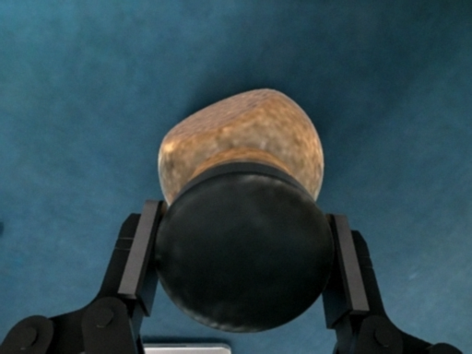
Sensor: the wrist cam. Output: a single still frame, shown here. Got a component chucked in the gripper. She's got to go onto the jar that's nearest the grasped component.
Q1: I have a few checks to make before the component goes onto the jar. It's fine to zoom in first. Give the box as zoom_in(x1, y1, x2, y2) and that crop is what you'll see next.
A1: zoom_in(160, 104, 410, 354)
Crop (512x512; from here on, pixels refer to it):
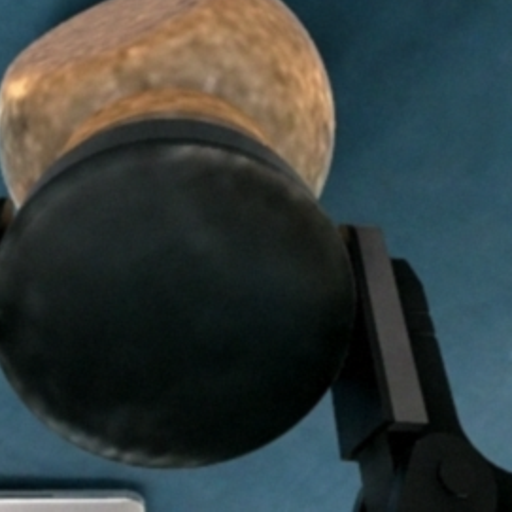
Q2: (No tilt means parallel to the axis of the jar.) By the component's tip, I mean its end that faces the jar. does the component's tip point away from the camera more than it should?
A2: yes
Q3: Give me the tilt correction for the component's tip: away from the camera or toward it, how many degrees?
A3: Toward the camera, 10°
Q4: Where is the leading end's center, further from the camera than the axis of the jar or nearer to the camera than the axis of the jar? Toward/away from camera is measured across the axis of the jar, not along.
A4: further
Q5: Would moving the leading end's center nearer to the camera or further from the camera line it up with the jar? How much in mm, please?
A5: 4.9 mm nearer
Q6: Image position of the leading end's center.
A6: [169, 276]
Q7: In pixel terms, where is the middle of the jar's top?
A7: [171, 230]
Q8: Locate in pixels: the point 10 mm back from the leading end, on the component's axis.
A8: [170, 302]
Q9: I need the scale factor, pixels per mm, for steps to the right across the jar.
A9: 4.8
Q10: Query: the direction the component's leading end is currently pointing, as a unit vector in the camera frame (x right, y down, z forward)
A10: [0.00, -0.27, 0.96]
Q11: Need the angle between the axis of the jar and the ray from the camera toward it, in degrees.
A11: 33
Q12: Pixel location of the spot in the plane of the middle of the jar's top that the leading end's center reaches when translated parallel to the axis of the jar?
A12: [168, 250]
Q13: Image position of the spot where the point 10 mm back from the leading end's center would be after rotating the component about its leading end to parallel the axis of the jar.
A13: [171, 310]
